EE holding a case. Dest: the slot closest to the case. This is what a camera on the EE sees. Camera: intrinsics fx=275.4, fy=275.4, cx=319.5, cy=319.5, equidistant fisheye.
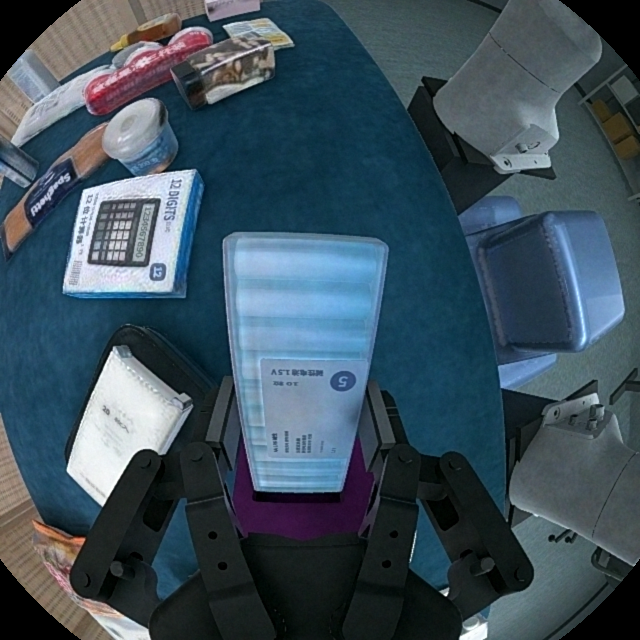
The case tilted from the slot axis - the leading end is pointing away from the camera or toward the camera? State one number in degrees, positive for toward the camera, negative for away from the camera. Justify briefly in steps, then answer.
Leading end at (298,483)
50 mm back along its center line: (299,434)
If it were straight, that would be at (299,441)
The difference has a component of 6.4 px away from the camera
At about 1.61 px/mm, that's 6.4 / 1.61 = 4.0 mm
Its tail end leans asin(4.0 / 50) = 5° that way, so its leading end points toward the camera
Answer: 5
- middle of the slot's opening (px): (298,489)
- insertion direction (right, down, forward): [-0.07, 0.86, 0.51]
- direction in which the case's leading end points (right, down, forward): [-0.06, 0.90, 0.44]
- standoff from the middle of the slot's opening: 5.1 mm
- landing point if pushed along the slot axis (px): (298,486)
